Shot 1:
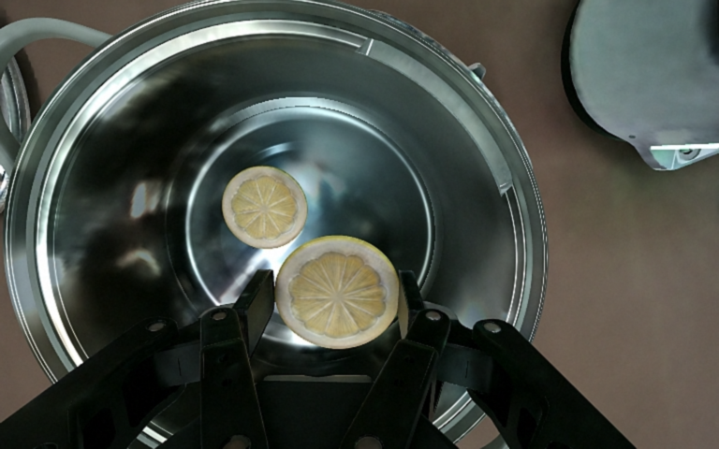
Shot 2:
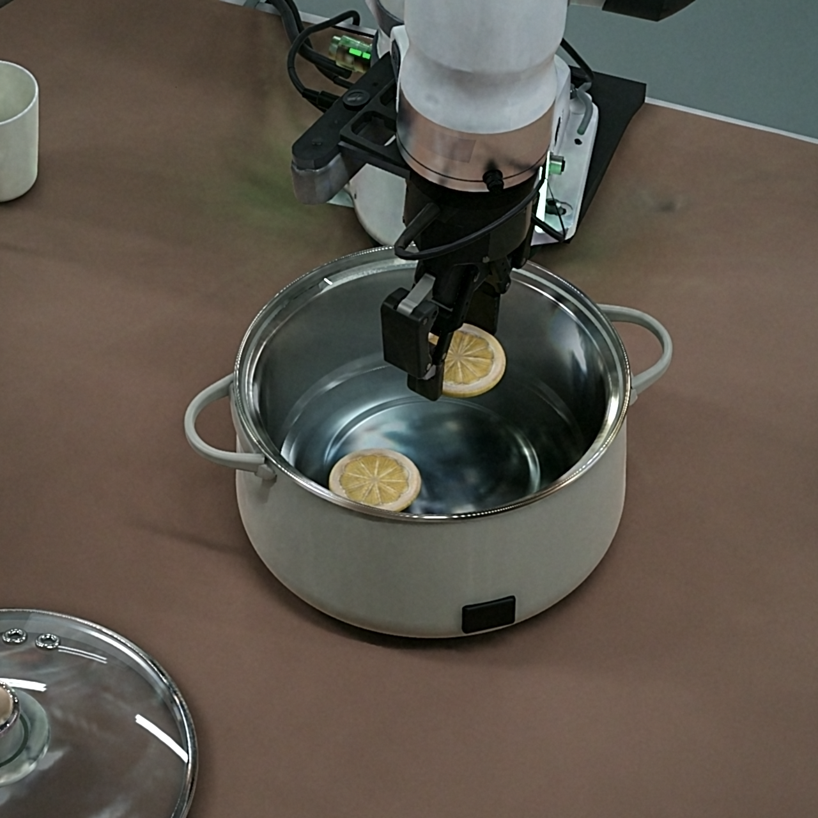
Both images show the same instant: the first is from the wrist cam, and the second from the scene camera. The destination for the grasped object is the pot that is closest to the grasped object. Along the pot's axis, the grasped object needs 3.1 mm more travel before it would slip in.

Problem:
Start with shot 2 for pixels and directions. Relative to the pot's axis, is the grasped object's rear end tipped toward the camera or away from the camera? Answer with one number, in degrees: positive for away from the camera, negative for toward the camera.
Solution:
-4

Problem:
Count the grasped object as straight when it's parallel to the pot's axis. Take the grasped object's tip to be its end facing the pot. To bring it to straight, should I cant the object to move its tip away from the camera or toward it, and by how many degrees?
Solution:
Tip toward the camera, 4°

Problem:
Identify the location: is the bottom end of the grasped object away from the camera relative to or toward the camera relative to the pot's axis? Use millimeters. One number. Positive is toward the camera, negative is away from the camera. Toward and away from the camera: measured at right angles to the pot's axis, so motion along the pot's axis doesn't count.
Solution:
-18

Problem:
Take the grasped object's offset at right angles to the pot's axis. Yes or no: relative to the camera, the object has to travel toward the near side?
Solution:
Yes

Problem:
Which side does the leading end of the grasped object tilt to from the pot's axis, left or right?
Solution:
left

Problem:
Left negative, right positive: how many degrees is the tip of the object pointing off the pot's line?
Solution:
-3°

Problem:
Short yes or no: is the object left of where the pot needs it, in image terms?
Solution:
No

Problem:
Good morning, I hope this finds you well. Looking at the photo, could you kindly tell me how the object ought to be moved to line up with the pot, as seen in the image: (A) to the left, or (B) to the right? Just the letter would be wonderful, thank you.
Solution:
A
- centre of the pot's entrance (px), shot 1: [290, 283]
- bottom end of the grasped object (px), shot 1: [338, 292]
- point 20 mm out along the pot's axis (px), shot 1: [282, 302]
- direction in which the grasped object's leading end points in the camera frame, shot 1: [-0.01, -0.31, 0.95]
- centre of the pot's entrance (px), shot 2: [432, 385]
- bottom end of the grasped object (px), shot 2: [456, 362]
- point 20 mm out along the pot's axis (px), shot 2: [432, 362]
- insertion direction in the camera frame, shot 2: [0.00, 0.71, 0.70]
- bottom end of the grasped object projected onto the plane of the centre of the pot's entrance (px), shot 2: [456, 365]
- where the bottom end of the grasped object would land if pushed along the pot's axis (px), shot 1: [338, 289]
